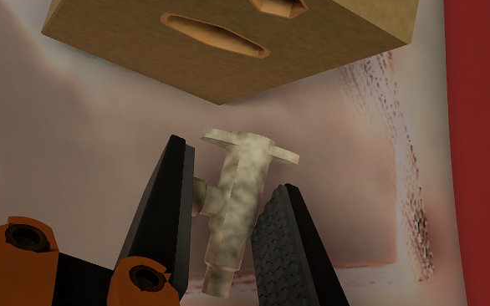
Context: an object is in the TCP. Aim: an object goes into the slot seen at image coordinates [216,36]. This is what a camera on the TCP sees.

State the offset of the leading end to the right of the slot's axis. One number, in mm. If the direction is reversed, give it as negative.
19

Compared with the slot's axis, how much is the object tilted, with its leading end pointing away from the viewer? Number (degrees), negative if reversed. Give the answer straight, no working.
-2

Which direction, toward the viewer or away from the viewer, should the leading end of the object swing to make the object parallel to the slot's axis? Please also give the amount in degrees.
2° away

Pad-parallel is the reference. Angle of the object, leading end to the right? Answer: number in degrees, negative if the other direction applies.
-7

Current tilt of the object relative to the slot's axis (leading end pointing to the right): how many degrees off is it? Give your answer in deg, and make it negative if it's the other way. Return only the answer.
0

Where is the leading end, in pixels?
(252, 138)

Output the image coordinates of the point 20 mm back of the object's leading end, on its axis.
(237, 199)

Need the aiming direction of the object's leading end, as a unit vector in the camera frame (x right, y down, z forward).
[0.23, -0.96, 0.17]

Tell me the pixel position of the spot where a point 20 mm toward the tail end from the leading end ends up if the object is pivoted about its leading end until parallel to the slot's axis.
(237, 199)

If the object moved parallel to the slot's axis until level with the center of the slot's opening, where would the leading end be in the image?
(273, 50)
